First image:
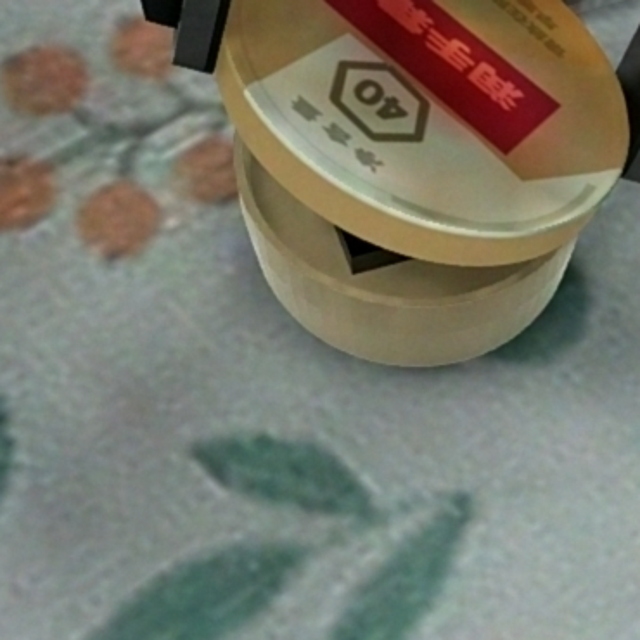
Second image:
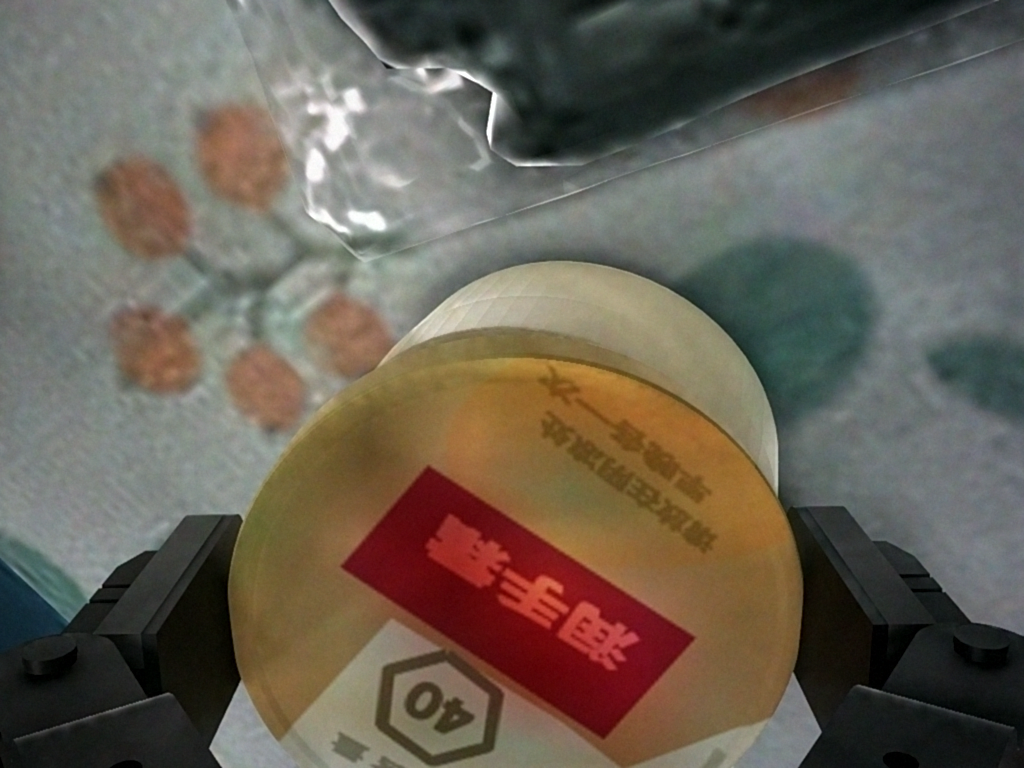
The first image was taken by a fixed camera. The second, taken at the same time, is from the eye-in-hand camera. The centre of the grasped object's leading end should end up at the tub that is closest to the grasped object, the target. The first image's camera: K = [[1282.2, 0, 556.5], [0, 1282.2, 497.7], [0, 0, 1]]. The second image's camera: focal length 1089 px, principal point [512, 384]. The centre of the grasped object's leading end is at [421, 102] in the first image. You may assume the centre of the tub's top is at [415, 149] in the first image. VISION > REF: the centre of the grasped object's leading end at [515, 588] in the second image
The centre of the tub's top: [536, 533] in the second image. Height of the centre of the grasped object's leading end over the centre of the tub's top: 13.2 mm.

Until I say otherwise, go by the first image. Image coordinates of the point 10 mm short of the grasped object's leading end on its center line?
[439, 61]

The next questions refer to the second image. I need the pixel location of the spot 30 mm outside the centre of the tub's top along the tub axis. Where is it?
[471, 675]

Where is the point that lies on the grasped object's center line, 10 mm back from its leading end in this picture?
[515, 629]

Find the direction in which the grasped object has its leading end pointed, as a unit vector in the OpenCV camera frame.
[0.00, -0.36, 0.93]

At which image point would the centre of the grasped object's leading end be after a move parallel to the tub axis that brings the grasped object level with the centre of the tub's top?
[541, 531]

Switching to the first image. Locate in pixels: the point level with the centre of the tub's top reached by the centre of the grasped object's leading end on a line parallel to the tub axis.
[419, 147]

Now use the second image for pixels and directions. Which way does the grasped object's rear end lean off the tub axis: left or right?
Right

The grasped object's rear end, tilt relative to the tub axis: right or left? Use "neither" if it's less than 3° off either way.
Right

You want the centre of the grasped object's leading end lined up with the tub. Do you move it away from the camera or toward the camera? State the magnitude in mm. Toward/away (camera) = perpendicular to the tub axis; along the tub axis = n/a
Away, 0.8 mm

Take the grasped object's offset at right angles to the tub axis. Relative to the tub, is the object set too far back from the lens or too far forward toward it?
Too far forward toward the lens, 0.8 mm.

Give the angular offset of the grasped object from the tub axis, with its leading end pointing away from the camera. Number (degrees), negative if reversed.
+14

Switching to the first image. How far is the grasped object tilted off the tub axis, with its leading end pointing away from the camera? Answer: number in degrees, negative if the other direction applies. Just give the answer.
-9
